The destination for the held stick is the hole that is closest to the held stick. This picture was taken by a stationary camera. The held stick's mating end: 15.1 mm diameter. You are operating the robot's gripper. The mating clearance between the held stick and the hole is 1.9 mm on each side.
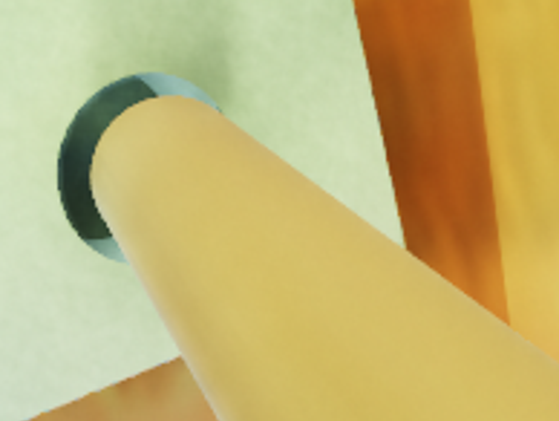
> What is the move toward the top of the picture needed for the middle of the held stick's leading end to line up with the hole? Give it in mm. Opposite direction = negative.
-0.3
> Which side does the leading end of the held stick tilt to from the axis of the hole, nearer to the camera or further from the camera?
further
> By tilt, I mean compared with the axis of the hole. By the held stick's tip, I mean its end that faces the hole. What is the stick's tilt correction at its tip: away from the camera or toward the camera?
The tip needs 9° toward the camera.
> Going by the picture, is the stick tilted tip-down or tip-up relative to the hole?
tip-up
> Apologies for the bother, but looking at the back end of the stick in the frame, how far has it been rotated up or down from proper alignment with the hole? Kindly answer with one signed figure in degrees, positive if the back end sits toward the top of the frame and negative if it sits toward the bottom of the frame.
-9°
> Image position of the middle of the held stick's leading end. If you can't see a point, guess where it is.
(168, 171)
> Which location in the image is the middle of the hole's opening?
(149, 169)
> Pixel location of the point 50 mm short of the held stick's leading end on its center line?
(333, 363)
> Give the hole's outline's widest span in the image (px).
194 px
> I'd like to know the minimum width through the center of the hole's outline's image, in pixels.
177 px
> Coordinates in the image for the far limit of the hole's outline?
(232, 193)
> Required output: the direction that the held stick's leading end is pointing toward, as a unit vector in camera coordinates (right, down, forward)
[-0.30, -0.14, 0.94]
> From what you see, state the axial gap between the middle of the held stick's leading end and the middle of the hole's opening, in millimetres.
3.6 mm
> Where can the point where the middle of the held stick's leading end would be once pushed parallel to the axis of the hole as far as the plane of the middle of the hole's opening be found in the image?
(153, 167)
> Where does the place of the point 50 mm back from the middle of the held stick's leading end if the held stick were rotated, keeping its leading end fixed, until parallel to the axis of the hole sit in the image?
(485, 263)
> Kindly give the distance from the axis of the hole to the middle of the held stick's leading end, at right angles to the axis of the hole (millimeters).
0.5 mm
